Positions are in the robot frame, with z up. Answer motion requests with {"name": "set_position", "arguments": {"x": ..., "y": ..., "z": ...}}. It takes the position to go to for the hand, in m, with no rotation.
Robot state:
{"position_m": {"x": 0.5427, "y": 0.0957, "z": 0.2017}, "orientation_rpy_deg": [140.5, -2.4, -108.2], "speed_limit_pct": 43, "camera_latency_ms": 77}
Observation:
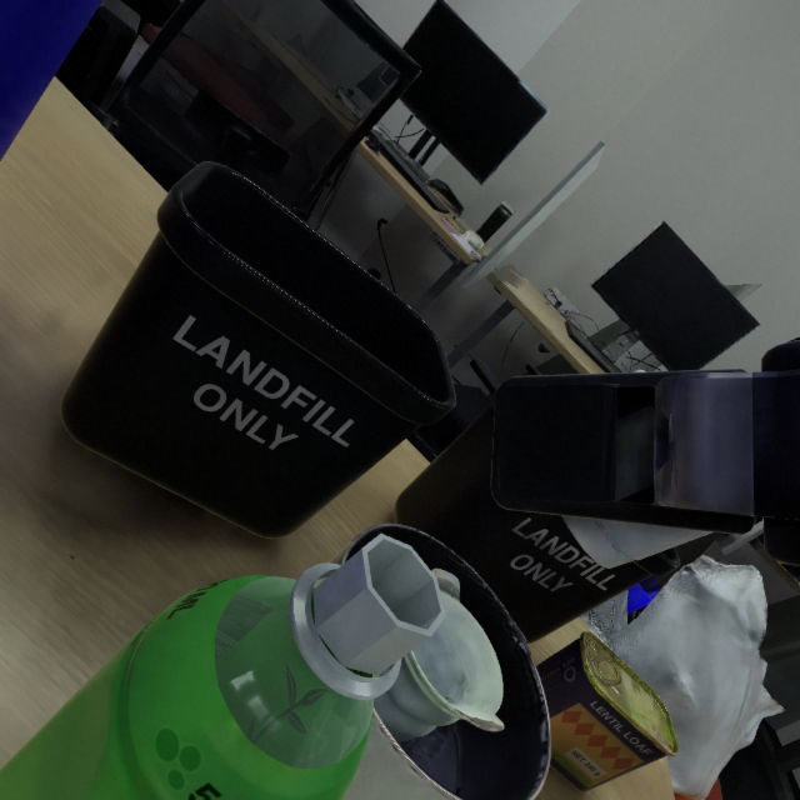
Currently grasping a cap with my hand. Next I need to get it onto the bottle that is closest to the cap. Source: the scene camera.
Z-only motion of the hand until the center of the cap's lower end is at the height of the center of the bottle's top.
{"name": "set_position", "arguments": {"x": 0.5427, "y": 0.0957, "z": 0.1598}}
